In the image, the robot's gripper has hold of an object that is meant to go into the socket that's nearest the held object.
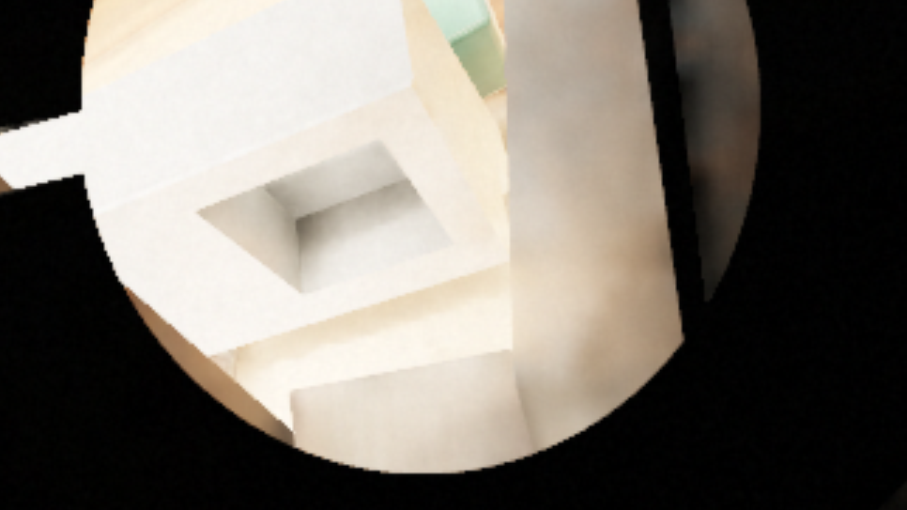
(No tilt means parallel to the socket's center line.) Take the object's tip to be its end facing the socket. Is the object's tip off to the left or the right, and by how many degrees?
The left, 3.3°
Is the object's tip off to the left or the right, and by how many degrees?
The left, 3.3°
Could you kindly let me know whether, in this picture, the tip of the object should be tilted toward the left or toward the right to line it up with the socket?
The tip should be tilted toward the right.
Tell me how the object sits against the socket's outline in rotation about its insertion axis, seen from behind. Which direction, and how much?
Clockwise, 20.6 degrees
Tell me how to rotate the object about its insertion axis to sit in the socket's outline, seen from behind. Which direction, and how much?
Counterclockwise, 20.6 degrees
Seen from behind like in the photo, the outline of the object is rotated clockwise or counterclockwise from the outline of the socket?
clockwise
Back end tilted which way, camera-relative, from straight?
Toward the camera.
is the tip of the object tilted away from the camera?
yes
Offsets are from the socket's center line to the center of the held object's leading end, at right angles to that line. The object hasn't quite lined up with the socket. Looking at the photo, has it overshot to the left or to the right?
It has overshot to the right.
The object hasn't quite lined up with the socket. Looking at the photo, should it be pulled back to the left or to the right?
It should be pulled back to the left.
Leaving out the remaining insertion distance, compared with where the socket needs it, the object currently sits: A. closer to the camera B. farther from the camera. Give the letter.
A
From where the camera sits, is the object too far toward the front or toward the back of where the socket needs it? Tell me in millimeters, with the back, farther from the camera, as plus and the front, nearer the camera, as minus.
-5.9 mm
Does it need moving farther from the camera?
Yes.
